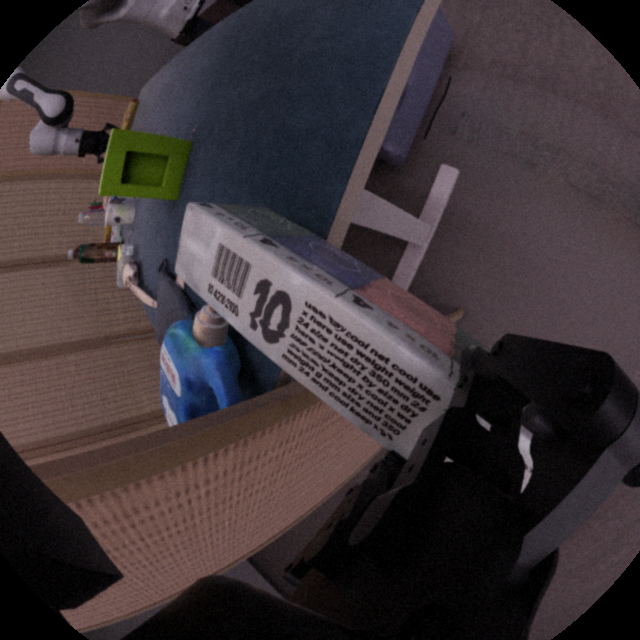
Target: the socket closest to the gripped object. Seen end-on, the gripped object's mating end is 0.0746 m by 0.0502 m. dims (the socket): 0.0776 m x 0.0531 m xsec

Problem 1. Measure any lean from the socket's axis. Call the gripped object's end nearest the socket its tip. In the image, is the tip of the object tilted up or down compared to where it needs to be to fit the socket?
up

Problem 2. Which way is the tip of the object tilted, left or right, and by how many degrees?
Left, 9 degrees

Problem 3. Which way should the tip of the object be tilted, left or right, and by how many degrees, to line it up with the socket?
Right, 9 degrees

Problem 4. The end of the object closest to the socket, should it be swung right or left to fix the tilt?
It should be swung right.

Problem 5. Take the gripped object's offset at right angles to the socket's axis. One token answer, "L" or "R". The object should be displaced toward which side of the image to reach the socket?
R

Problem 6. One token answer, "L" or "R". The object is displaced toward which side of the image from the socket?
L

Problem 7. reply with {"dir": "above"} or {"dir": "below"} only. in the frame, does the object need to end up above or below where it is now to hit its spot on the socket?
{"dir": "above"}

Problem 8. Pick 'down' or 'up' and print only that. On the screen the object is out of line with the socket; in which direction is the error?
down
